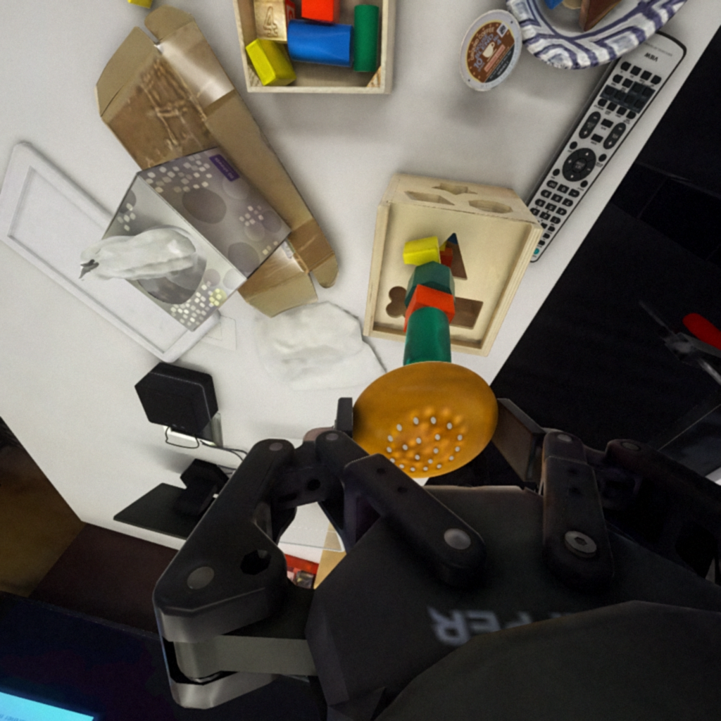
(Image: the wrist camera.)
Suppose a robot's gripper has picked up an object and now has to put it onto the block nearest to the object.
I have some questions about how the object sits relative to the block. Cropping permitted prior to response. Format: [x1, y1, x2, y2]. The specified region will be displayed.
[330, 280, 560, 510]
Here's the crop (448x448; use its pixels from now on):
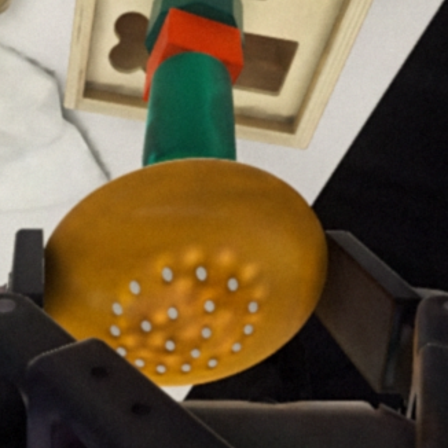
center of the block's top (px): (188, 190)
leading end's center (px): (176, 269)
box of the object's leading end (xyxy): [37, 155, 316, 358]
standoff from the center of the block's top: 42 mm
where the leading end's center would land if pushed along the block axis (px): (181, 163)
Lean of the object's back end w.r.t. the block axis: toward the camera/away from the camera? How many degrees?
toward, 3°
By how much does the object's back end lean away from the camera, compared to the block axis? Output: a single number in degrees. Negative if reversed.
-3
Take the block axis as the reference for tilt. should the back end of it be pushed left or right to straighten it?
left
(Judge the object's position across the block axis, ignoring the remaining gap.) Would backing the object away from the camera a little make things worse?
No
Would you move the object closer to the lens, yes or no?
No
